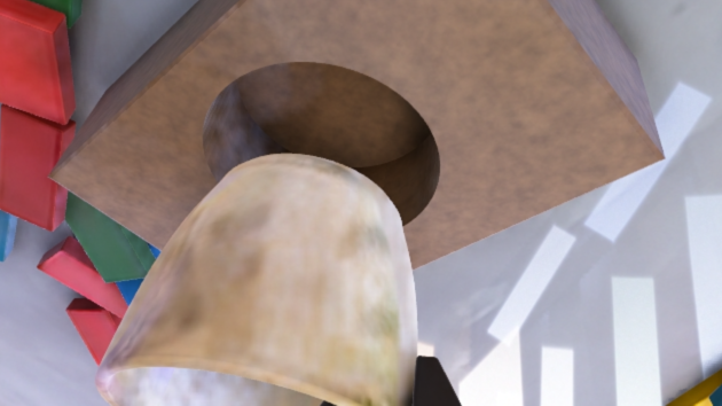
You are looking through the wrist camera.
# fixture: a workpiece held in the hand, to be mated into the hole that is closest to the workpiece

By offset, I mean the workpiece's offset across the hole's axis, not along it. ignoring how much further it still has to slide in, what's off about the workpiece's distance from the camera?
it's too close
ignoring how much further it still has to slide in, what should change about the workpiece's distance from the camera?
make it farther
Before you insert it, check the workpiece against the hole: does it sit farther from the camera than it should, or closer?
Closer
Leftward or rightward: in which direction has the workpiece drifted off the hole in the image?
Rightward
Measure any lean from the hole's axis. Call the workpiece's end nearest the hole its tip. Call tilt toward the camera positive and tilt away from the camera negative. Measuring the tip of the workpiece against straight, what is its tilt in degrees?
+9°
